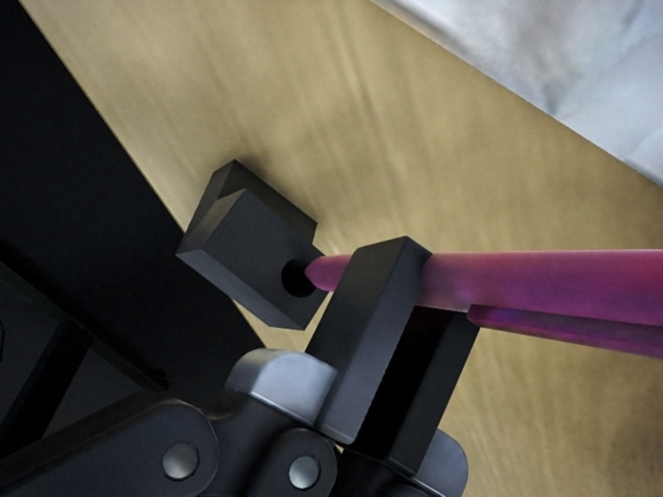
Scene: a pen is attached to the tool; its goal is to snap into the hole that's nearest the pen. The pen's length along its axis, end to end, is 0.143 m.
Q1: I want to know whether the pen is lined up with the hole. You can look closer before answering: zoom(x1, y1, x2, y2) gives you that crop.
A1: zoom(250, 200, 380, 330)
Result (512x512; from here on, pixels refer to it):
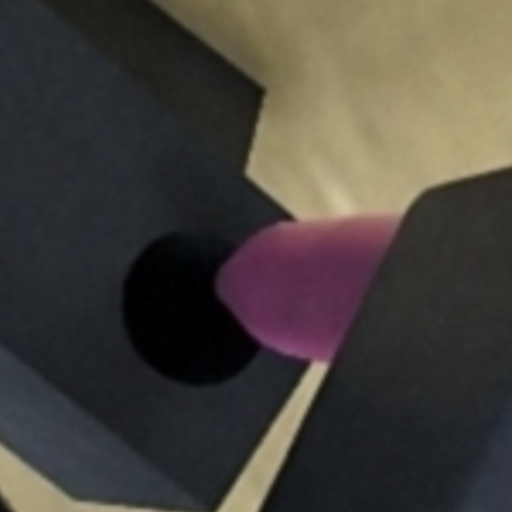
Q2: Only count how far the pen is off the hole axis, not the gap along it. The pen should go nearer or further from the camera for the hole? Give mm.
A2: Nearer, 2.2 mm.
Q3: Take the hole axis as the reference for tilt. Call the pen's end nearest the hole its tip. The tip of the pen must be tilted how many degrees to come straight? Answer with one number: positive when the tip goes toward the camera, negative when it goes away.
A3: +7°
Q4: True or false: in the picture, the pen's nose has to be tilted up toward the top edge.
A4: False
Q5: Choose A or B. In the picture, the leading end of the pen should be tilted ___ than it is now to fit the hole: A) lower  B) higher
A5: A
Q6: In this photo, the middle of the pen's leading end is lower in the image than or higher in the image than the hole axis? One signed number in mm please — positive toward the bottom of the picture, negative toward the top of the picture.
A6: -1.6
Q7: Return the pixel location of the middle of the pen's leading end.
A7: (232, 284)
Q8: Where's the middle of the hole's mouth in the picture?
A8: (196, 307)
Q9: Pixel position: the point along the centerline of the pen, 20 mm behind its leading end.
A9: (332, 291)
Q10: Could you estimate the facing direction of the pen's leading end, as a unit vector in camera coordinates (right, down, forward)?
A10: [-0.37, 0.01, 0.93]
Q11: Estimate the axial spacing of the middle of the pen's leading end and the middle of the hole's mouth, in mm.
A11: 2.0 mm
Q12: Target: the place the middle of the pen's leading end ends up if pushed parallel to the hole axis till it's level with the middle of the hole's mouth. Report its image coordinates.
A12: (220, 285)
